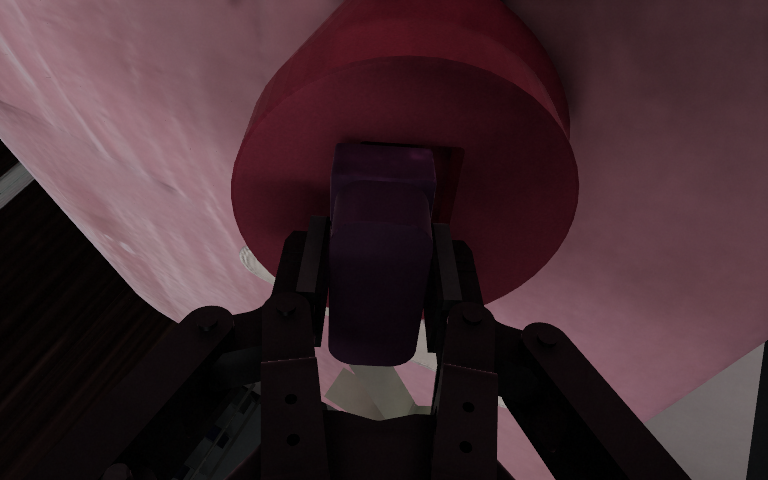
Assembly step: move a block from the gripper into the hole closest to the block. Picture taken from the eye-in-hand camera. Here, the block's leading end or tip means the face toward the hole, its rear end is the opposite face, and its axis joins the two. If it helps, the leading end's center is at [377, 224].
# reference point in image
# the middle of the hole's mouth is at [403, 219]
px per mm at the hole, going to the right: 2.7
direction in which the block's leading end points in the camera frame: [0.00, -0.62, 0.78]
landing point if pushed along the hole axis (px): [378, 210]

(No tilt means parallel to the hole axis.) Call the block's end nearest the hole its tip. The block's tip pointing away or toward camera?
away

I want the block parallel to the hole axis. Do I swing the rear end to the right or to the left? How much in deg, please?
0.7° left

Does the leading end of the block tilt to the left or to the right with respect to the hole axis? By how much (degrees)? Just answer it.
0.7° left

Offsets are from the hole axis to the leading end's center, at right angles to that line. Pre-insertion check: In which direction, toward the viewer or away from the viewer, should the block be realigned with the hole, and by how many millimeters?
Away from the viewer, 4.2 mm

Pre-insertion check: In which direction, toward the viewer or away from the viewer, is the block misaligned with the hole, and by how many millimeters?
Toward the viewer, 4.2 mm

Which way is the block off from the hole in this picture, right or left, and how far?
Left, 9.2 mm

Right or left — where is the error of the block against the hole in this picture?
Left

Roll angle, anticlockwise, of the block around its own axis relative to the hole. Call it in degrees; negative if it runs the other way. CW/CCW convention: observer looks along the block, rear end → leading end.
-0.3

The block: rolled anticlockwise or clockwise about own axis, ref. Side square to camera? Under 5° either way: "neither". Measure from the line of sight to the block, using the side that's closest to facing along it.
neither
